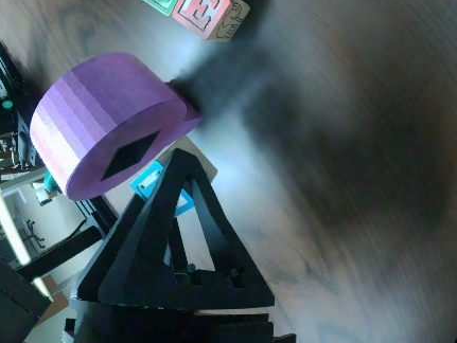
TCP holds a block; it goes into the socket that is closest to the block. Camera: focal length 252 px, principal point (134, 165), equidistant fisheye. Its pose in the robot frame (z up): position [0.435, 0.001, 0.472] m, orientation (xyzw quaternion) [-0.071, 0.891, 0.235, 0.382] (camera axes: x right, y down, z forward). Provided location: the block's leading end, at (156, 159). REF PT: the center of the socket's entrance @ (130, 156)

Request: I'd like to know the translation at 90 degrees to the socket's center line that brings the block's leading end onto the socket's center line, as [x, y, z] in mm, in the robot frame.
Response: [6.3, 9.0, 4.3]
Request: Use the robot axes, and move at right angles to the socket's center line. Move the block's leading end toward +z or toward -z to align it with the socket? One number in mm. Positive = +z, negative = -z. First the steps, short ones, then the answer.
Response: Move to the right ≈ -10.4 mm, along [-0.38, -0.54, -0.76]
Move away from the viewer ≈ 5.5 mm, along [0.43, 0.62, -0.65]
z: -10.4 × -0.76 + 5.5 × -0.65 = 4.3 mm
So: 4.3
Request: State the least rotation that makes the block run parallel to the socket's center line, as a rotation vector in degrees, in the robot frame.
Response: [6, 9, 7]
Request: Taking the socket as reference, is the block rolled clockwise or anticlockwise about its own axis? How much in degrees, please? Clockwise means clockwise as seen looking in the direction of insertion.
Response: 1° clockwise
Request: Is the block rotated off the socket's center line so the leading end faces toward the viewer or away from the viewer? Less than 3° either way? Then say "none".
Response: Toward
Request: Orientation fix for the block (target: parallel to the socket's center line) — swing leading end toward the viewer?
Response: No
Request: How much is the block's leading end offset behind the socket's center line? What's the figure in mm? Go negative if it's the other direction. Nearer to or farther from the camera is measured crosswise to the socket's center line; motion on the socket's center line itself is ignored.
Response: -5.5
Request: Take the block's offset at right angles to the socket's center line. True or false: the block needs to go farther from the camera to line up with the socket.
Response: True
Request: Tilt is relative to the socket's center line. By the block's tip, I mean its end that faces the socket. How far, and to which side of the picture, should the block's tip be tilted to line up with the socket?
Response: 4° to the right
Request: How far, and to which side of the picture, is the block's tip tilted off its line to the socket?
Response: 4° to the left
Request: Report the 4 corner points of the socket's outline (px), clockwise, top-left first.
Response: (118, 149), (158, 131), (139, 161), (102, 179)
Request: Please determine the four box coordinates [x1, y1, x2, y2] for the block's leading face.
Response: [128, 133, 184, 185]
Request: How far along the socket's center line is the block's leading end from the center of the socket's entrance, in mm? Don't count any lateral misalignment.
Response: 12.5 mm
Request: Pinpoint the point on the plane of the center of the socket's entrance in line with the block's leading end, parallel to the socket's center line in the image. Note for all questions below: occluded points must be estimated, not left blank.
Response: (142, 142)
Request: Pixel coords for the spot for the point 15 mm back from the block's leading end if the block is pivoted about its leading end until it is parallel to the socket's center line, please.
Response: (173, 180)
